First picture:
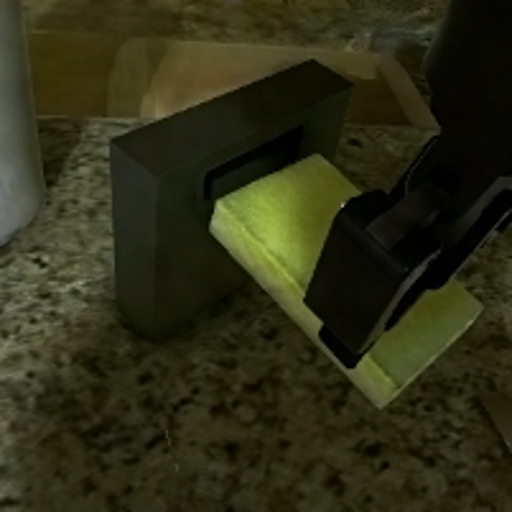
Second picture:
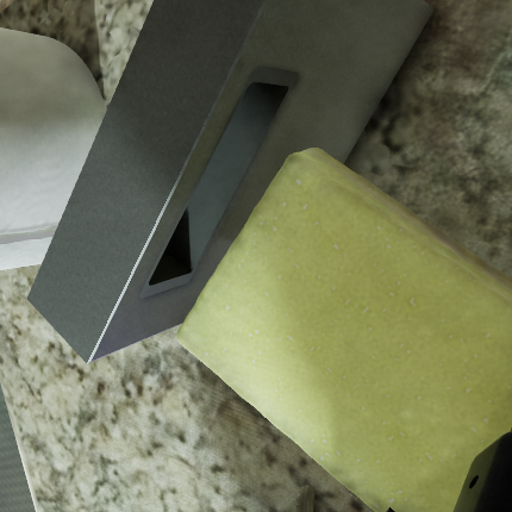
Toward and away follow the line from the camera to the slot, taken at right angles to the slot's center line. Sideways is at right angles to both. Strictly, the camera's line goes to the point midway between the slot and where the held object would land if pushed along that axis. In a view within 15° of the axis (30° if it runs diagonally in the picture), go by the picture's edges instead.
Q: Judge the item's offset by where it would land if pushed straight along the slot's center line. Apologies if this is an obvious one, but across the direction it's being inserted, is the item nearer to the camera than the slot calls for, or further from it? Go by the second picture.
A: further
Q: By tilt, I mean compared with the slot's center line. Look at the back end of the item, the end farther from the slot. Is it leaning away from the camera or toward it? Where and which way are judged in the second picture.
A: Away
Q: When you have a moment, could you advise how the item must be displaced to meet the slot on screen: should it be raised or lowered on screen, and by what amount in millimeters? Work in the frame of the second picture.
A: Raised, 8.5 mm
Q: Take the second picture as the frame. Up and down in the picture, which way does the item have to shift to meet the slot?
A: Up
